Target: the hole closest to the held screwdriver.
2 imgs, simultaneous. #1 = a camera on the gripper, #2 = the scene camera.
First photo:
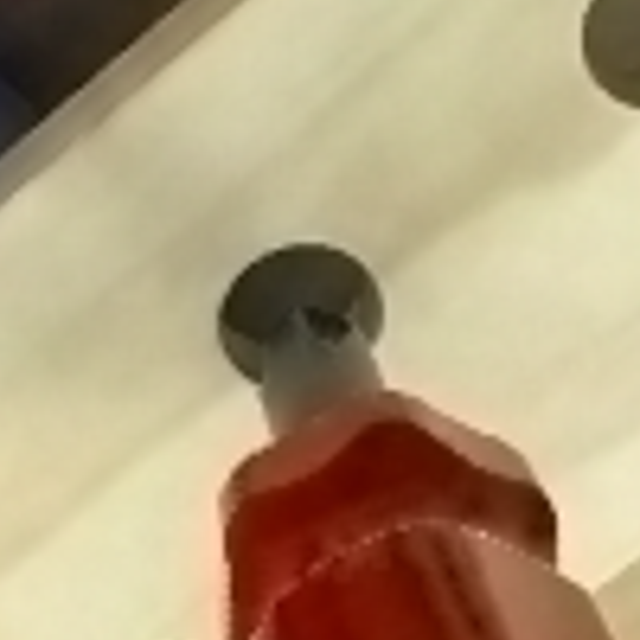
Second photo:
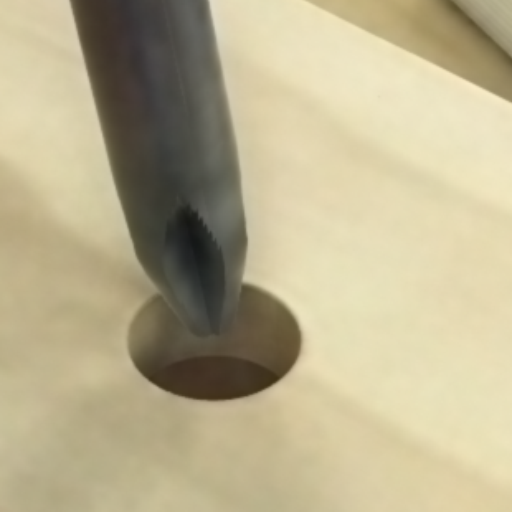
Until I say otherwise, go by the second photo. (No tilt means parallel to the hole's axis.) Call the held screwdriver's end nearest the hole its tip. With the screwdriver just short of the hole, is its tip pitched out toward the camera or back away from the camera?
Back away from the camera
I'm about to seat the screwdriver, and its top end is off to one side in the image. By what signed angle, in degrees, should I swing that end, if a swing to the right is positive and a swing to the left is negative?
8.2°
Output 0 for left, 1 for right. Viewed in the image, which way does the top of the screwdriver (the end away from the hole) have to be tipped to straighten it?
1
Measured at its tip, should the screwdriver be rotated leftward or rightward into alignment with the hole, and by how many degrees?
Leftward, 8.2°
